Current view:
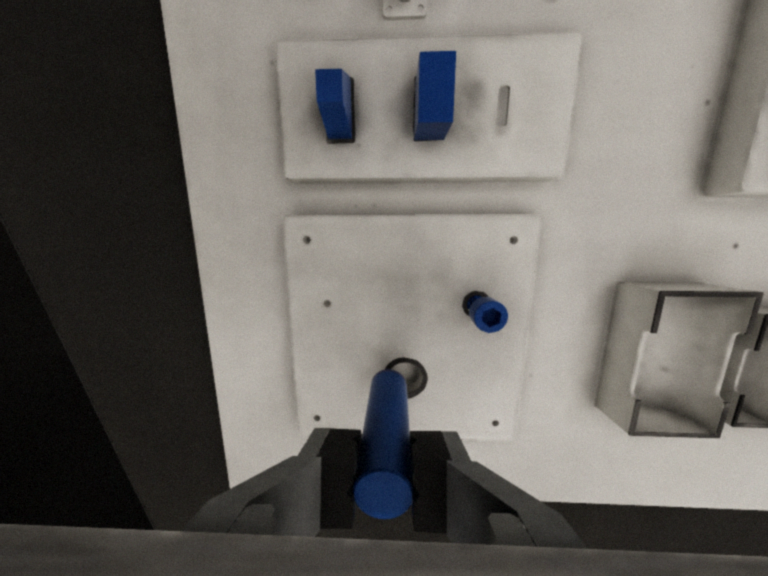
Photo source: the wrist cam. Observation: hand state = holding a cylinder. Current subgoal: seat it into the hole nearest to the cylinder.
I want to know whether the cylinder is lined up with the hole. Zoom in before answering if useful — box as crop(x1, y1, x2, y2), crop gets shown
crop(260, 300, 500, 540)
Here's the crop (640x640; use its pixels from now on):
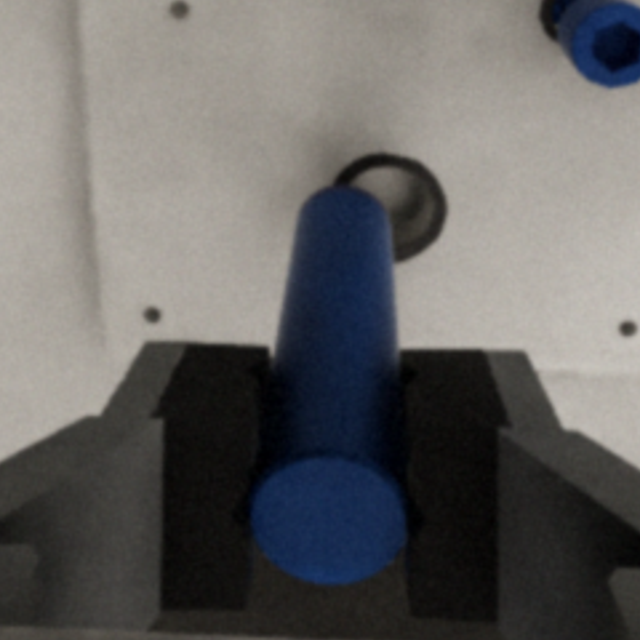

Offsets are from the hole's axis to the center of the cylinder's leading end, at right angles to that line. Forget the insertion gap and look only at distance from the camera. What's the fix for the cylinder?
Move it away from the camera.

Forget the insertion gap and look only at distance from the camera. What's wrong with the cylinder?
Too close to the camera.

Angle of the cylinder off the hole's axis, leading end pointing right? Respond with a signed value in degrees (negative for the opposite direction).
0

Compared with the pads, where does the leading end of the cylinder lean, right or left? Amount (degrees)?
Right, 1°

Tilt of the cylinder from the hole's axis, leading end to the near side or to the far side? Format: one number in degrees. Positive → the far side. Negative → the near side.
0

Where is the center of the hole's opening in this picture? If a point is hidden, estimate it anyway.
(387, 209)

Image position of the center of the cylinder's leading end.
(343, 226)

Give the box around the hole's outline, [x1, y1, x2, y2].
[340, 167, 433, 251]

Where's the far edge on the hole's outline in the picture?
(387, 252)

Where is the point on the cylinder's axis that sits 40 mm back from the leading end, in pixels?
(332, 430)

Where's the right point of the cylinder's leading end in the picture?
(391, 226)

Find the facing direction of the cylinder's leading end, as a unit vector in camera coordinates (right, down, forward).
[0.05, -0.19, 0.98]

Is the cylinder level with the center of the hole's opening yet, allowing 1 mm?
No

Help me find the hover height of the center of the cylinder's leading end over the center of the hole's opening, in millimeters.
9.8 mm

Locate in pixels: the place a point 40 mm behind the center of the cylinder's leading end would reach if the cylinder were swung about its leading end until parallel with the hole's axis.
(335, 431)

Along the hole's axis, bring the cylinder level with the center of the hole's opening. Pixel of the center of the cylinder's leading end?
(344, 196)
